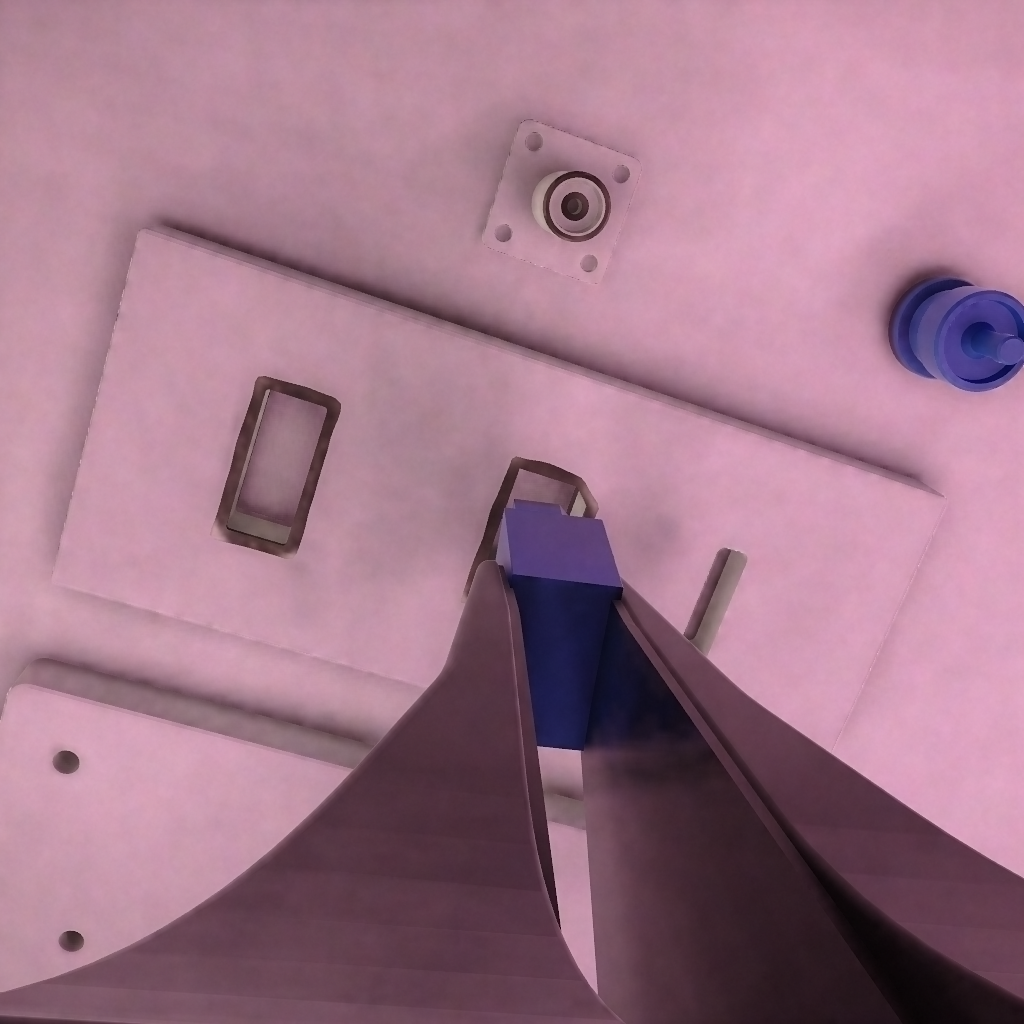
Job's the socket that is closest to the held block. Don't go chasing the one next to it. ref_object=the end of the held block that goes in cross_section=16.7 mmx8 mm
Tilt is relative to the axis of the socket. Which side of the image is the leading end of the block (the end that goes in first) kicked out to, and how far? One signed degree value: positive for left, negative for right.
-3°
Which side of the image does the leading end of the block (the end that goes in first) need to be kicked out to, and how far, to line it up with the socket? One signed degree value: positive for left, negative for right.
3°
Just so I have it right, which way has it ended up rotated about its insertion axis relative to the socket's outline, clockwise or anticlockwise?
Anticlockwise
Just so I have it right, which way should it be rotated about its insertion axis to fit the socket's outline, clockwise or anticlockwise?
Clockwise
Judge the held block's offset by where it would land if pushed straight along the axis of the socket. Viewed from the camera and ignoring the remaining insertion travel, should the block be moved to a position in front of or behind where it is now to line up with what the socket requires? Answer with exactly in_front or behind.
behind
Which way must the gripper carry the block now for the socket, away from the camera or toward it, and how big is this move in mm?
Away from the camera, 2 mm.
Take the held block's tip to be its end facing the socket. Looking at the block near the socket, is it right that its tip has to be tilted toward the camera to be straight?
No
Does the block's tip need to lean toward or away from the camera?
It needs to lean away from the camera.
